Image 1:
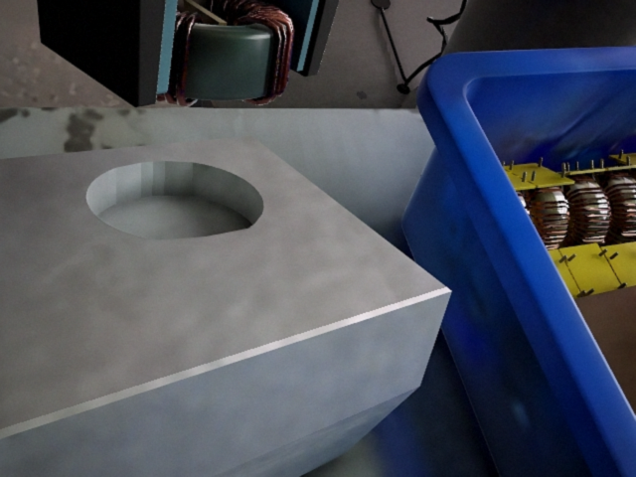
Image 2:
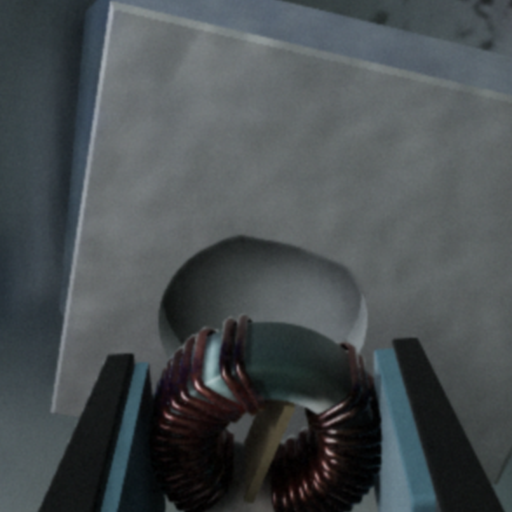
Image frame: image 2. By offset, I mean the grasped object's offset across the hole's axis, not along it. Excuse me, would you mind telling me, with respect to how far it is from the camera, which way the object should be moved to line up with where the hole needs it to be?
Farther from the camera
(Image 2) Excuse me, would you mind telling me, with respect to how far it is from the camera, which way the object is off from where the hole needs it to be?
Too near the camera
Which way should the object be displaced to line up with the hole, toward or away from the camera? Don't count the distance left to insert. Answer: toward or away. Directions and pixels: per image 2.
away
